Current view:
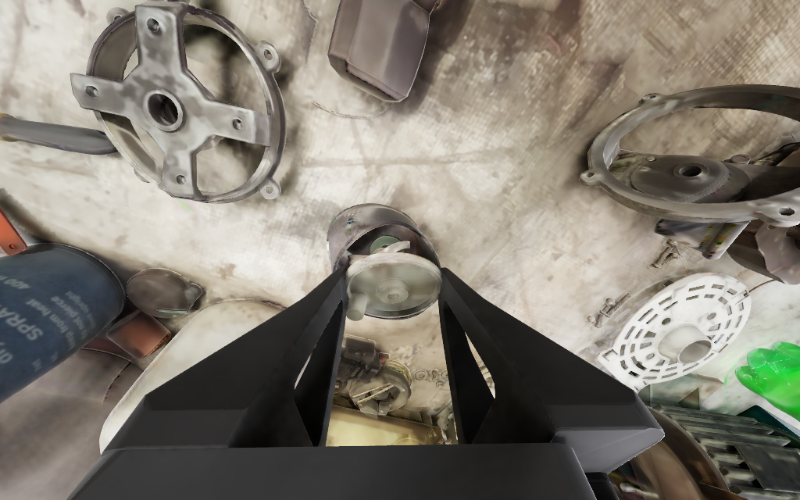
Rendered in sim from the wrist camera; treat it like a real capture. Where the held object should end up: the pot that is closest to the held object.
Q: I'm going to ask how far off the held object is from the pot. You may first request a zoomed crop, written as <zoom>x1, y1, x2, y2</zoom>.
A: <zoom>230, 90, 500, 360</zoom>
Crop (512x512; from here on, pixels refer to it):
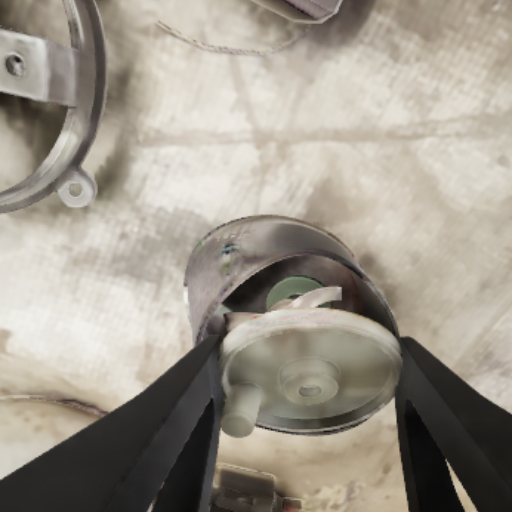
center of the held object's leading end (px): (309, 364)
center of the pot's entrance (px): (303, 354)
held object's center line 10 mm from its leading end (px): (310, 400)
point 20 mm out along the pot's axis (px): (306, 391)
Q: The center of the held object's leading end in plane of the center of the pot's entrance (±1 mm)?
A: no
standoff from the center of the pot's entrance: 40 mm
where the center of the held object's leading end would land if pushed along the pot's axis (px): (303, 291)
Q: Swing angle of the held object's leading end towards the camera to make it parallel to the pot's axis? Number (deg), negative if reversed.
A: -18.3
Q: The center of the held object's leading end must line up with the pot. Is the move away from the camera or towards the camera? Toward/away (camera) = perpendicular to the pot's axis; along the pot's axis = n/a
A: away
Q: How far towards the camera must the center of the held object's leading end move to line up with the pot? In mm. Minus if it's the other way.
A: -24
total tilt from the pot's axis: 18.4°
